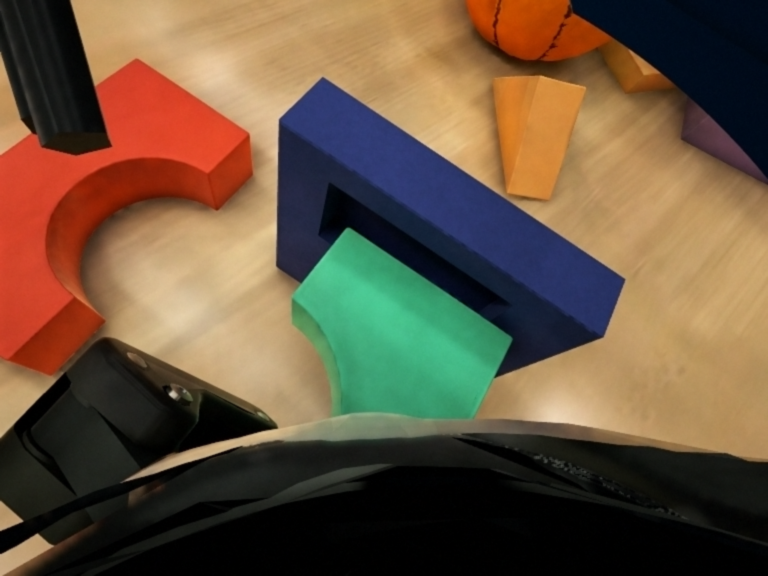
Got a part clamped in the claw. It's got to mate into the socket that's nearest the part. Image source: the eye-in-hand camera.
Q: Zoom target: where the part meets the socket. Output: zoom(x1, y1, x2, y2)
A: zoom(180, 146, 610, 576)
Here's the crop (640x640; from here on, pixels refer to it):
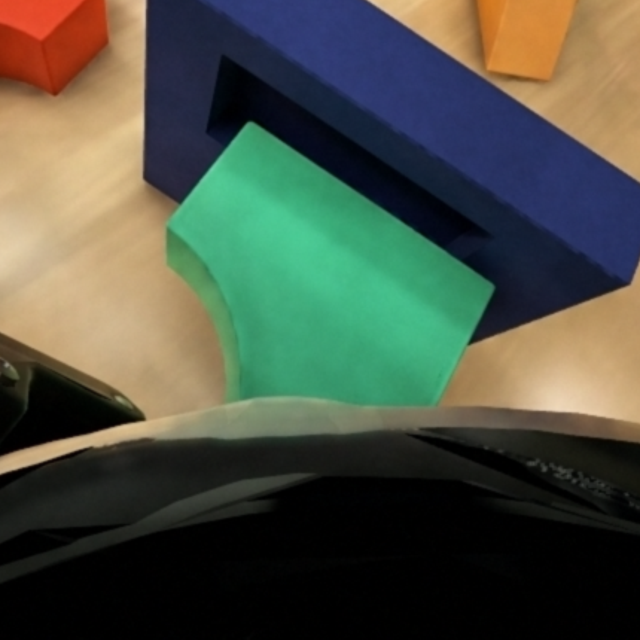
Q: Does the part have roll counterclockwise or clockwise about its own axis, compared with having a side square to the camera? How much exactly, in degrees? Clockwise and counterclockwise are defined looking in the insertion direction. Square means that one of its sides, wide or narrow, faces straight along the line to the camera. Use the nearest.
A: clockwise, 3.8 degrees
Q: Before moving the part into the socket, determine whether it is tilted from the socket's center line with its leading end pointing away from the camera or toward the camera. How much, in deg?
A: toward, 2.6 degrees
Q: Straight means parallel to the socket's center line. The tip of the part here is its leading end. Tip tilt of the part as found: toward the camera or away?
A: As found, the tip is tilted 2.6° toward the camera.
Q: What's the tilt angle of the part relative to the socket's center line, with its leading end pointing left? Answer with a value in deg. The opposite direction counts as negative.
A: -0.5
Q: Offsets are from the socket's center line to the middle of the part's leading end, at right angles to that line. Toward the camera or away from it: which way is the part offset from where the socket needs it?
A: Away
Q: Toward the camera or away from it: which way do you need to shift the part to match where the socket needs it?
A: Toward
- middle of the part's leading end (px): (353, 222)
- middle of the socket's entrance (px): (335, 179)
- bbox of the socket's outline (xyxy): [205, 52, 496, 282]
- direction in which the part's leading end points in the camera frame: [0.53, -0.76, 0.38]
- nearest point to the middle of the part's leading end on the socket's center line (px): (332, 184)
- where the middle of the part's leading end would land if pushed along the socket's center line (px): (356, 218)
